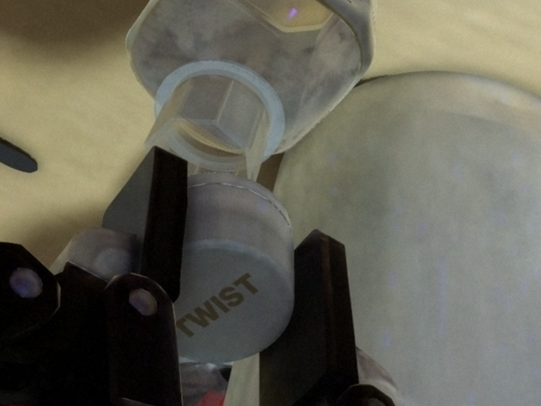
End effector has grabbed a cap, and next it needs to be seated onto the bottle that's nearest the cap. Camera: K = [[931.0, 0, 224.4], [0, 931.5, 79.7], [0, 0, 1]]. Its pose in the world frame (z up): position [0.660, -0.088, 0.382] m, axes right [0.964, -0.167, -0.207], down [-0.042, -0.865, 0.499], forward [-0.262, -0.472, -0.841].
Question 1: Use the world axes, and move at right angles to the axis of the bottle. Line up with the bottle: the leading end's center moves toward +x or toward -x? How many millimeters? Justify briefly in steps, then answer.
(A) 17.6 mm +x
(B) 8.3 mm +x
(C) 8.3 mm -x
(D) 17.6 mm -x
Move to the right ≈ -8.5 mm, along [0.90, -0.44, 0.00]
Move away from the viewer ≈ 1.5 mm, along [-0.44, -0.90, 0.00]
x: -8.5 × 0.9 + 1.5 × -0.44 = -8.3 mm
So: C
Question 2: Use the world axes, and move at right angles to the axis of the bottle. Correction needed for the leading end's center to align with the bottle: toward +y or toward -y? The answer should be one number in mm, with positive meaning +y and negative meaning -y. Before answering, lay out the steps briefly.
Move to the right ≈ -8.5 mm, along [0.90, -0.44, 0.00]
Move away from the viewer ≈ 1.5 mm, along [-0.44, -0.90, 0.00]
y: -8.5 × -0.44 + 1.5 × -0.9 = 2.4 mm
So: 2.4
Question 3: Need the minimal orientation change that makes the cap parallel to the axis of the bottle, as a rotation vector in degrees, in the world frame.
[1, -14, 0]
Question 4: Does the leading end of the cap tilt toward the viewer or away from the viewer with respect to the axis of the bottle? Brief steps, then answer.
Leading end at (214, 237)
20 mm back along its center line: (215, 302)
If it were straight, that would be at (191, 305)
The difference has a component of 9.1 px toward the viewer
At about 3.82 px/mm, that's 9.1 / 3.82 = 2.4 mm
Its back end leans asin(2.4 / 20) = 7° that way, so its leading end points away from the viewer
So: away
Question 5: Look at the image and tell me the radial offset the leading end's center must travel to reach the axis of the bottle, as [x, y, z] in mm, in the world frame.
[-8.3, 2.5, 0.0]
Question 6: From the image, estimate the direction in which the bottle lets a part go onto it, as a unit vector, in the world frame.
[0.00, 0.00, -1.00]
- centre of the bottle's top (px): (199, 165)
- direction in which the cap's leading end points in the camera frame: [-0.02, -0.46, 0.89]
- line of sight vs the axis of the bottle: 38°
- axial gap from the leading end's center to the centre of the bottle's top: 22.6 mm
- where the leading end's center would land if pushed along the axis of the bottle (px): (236, 173)
